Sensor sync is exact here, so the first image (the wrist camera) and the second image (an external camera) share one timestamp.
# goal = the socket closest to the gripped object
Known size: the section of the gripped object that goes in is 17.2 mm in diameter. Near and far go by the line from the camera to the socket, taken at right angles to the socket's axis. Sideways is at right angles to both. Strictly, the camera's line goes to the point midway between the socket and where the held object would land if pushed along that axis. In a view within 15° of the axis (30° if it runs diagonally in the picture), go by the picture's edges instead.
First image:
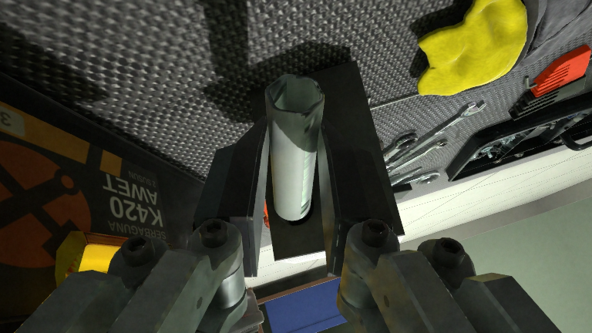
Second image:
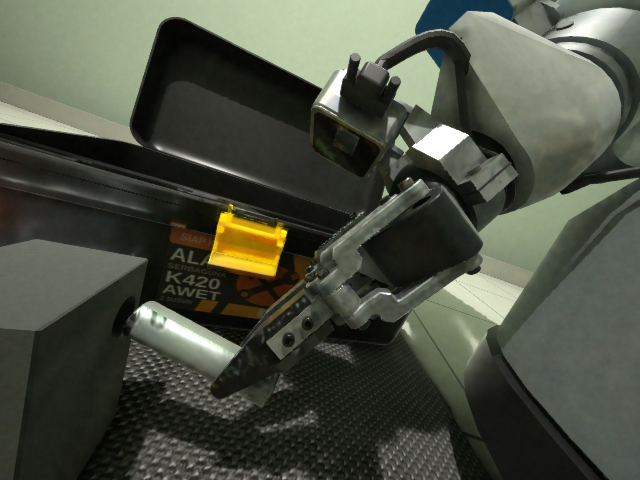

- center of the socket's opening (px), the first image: (294, 206)
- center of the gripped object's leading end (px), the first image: (292, 204)
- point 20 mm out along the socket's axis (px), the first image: (284, 197)
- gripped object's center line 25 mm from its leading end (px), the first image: (292, 177)
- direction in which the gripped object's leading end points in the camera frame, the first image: [-0.02, 0.56, 0.83]
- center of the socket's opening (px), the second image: (124, 316)
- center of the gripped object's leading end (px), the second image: (138, 316)
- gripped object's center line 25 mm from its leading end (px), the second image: (186, 341)
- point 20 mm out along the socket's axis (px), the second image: (173, 321)
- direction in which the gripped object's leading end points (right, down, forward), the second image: [-0.86, -0.51, -0.08]
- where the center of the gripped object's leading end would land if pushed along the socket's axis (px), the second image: (124, 315)
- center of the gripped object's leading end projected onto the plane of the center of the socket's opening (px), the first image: (294, 206)

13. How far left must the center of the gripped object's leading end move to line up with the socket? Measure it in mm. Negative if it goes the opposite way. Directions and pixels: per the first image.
-0.1

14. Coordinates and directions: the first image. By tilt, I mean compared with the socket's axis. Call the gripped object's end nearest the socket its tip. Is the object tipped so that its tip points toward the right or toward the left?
Its tip points toward the left.

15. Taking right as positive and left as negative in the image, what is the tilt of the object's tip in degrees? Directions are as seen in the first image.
-14°

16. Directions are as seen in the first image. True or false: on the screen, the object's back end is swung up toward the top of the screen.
True

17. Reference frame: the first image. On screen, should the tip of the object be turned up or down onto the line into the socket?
up

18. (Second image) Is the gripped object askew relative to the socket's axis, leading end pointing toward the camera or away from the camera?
away

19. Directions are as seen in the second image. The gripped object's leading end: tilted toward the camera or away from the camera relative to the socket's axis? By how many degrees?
7° away

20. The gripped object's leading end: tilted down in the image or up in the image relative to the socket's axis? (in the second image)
up

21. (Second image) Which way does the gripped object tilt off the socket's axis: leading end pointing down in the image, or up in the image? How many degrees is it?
21° up
